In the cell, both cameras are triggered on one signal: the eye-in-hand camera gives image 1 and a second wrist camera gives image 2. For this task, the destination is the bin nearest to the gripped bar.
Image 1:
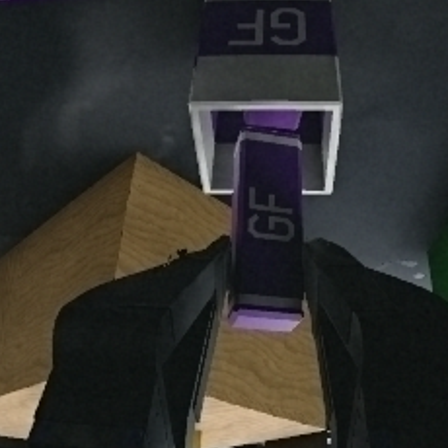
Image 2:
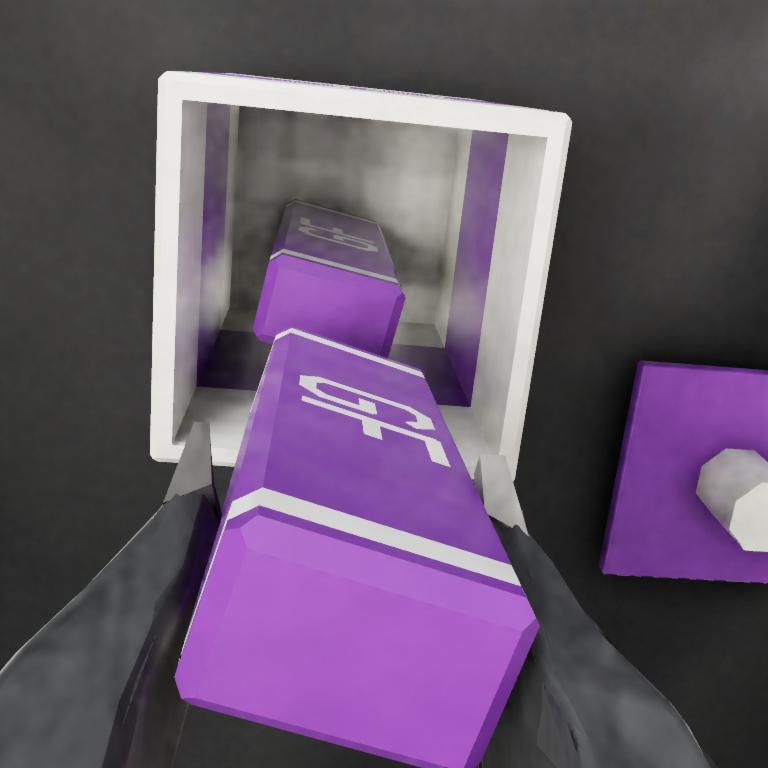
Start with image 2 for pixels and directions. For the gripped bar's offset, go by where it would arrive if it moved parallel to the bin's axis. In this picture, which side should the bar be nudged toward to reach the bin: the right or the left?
It should be nudged toward the right.
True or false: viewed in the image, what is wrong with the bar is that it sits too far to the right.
False
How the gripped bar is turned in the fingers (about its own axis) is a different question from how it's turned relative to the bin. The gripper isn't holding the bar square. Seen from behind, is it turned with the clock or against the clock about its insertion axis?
It's turned with the clock.
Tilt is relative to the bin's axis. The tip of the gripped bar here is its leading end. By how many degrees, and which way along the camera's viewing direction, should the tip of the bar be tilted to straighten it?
4.7° toward the camera
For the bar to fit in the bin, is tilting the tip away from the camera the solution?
No
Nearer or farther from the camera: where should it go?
nearer
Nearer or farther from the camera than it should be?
farther
